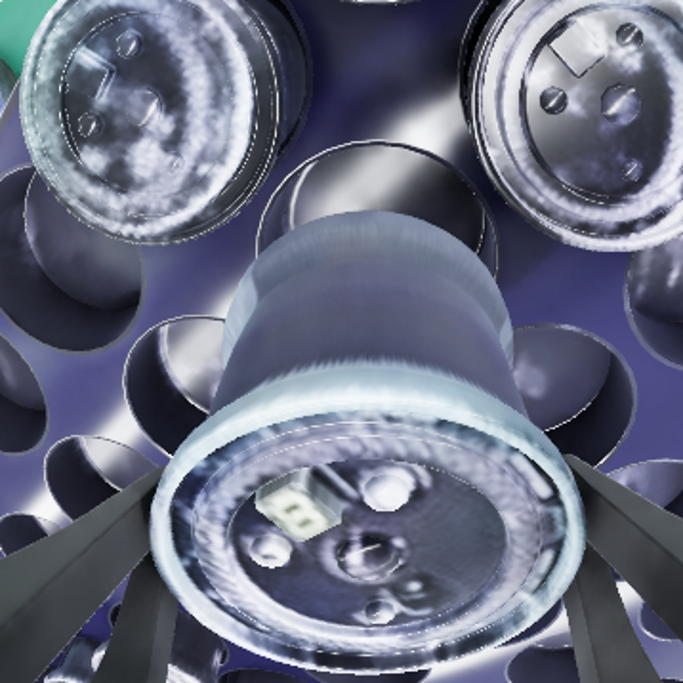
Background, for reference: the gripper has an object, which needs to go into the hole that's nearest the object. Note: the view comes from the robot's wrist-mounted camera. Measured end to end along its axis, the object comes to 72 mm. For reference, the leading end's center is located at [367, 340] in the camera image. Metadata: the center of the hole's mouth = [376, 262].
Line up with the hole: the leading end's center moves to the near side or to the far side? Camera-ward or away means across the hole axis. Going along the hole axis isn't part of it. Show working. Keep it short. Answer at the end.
Leading end at [367, 340], hole at [376, 262]
Gap along the axis ≈ 39.4 mm
Pushed straight in, it lands at [379, 275]
Its miss has a component of 12.1 px to the far side
Scale that way ≈ 2.96 px/mm
Offset = 12.1 / 2.96 = 4.1 mm
Answer: Near side

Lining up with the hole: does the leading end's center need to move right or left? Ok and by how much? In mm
1.7 mm left

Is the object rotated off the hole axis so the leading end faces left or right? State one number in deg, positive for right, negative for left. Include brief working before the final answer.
Leading end at [367, 340]
50 mm back along its center line: [367, 480]
If it were straight, that would be at [342, 477]
The difference has a component of 25.0 px right
At about 5.34 px/mm, that's 25.0 / 5.34 = 4.7 mm
Its rear end leans asin(4.7 / 50) = 5° that way, so its leading end points left
Answer: -5

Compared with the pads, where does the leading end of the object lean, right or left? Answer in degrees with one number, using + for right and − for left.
1

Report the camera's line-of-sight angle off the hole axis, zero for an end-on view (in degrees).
24

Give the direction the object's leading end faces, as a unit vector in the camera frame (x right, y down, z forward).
[-0.01, -0.50, 0.86]

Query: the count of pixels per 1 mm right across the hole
3.3

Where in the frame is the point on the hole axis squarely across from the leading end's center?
[363, 325]
